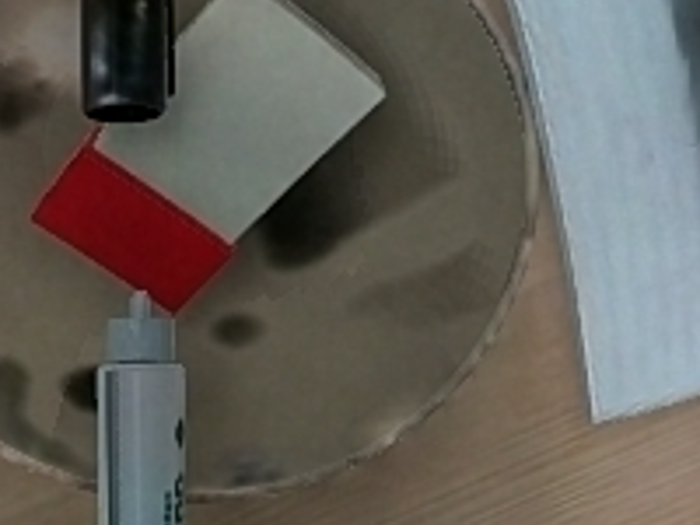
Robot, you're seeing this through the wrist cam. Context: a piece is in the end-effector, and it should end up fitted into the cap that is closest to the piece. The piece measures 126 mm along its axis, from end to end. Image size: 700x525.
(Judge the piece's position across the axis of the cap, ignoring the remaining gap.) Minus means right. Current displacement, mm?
-2.3 mm
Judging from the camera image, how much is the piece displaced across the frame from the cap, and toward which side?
2.3 mm toward the right
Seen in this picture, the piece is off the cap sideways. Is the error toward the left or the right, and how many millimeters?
Toward the right, 2.3 mm
